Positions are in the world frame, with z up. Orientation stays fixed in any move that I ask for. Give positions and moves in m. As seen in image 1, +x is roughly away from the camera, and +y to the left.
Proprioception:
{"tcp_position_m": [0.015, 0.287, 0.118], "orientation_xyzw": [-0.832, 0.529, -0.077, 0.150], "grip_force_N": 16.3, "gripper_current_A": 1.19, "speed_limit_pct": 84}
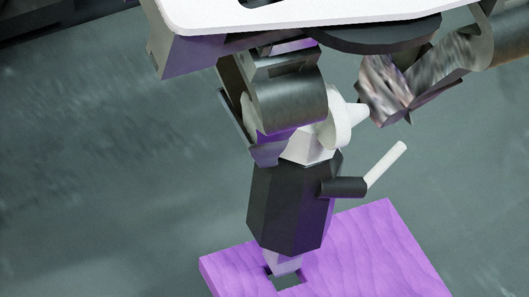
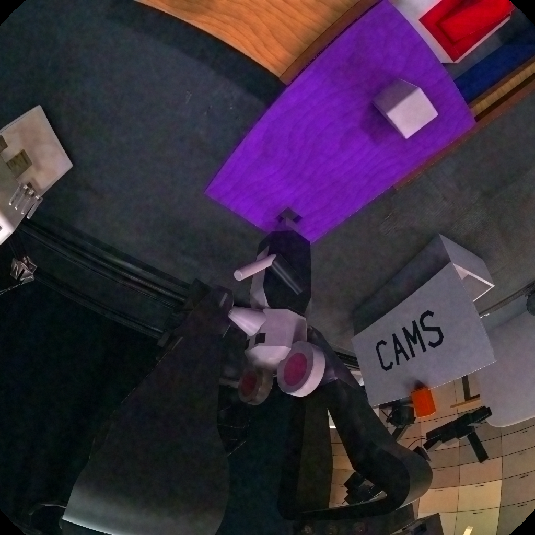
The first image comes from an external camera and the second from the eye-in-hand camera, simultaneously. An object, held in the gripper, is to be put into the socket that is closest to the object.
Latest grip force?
16.3 N

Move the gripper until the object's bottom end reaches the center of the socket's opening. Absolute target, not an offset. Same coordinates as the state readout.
[0.014, 0.285, 0.116]
